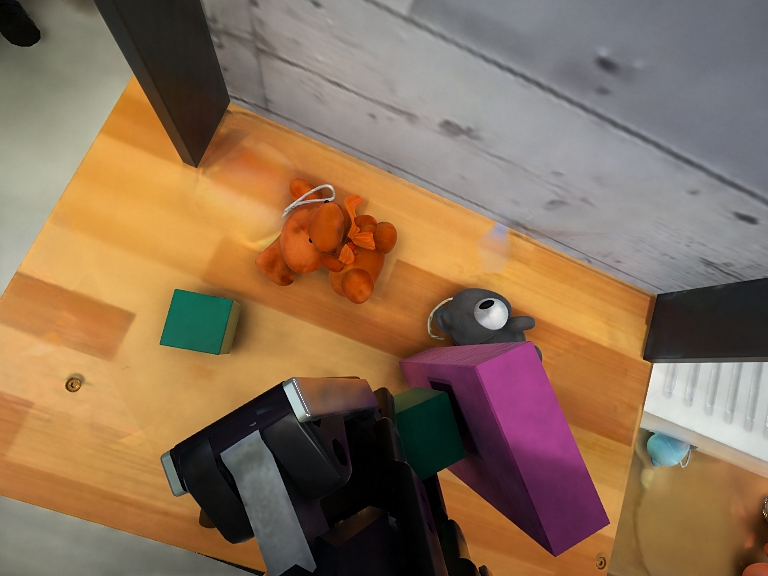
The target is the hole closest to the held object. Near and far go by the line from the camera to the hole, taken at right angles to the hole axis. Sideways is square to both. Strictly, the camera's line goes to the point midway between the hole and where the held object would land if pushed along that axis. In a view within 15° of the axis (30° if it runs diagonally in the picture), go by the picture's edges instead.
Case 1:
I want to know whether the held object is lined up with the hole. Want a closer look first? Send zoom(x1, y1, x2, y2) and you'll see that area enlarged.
zoom(360, 350, 500, 490)
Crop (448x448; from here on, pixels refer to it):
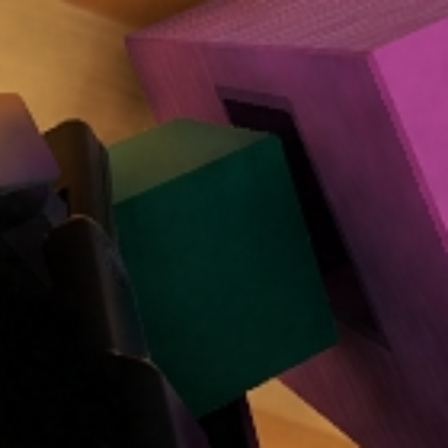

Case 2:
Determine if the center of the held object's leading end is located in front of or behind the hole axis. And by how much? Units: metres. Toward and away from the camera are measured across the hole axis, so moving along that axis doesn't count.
behind, 0.005 m

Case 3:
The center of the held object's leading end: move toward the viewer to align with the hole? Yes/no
yes

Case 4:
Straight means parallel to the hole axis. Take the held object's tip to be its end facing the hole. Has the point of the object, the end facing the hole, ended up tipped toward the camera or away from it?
Away from it

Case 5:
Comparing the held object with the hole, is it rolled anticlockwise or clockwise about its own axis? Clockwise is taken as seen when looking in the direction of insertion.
clockwise

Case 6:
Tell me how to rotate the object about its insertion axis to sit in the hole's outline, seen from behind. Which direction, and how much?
Counterclockwise, 5 degrees

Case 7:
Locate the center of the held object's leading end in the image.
(255, 220)

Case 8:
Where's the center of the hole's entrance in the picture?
(293, 205)

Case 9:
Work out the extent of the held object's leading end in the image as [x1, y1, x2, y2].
[180, 115, 343, 343]

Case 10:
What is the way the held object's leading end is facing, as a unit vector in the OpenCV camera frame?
[0.88, -0.25, 0.41]

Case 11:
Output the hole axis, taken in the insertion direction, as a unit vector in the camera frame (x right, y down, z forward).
[0.91, -0.34, 0.23]

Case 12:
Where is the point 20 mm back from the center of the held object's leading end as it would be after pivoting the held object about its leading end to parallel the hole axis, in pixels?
(130, 279)

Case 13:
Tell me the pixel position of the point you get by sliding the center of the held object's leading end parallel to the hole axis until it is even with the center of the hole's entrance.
(284, 207)
